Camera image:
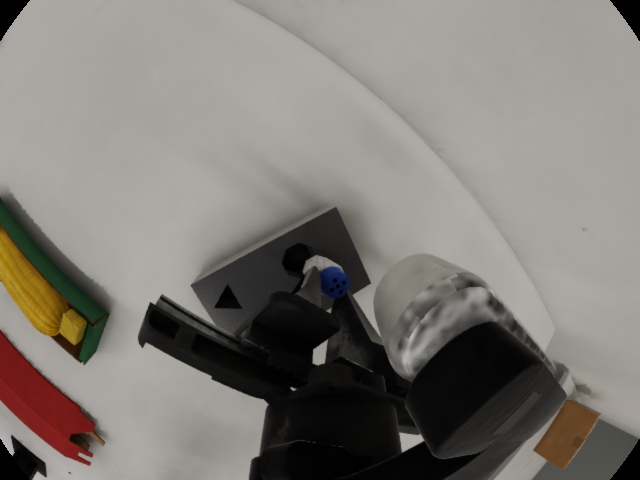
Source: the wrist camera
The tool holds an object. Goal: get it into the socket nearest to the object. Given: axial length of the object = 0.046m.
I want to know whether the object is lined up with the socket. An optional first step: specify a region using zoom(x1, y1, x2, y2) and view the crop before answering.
zoom(240, 210, 360, 330)
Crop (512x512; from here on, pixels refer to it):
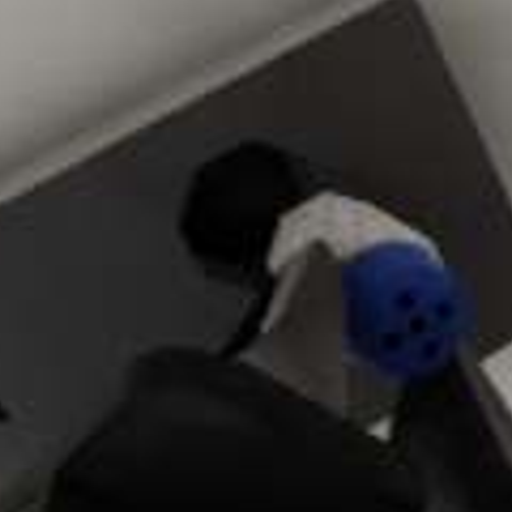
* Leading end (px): (326, 252)
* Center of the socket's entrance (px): (255, 217)
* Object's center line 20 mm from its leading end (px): (361, 280)
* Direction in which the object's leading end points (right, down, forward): [-0.31, -0.13, 0.94]
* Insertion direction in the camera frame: [-0.27, -0.09, 0.96]
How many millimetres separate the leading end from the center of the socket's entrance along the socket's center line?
Can't tell exactly from this far: roughly 0 to 17 mm. A closer look would help.
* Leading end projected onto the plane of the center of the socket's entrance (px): (315, 243)
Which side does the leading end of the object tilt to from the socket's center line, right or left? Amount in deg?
2 deg left
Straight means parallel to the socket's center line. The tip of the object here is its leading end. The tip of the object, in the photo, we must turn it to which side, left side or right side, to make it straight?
right
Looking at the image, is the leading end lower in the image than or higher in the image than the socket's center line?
Lower
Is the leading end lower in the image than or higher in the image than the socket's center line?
Lower
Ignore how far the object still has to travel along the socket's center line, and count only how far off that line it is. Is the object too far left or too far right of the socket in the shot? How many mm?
Right, 11.7 mm
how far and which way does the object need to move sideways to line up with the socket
11.7 mm left
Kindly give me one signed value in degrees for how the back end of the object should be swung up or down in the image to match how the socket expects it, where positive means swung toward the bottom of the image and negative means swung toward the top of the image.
-2°
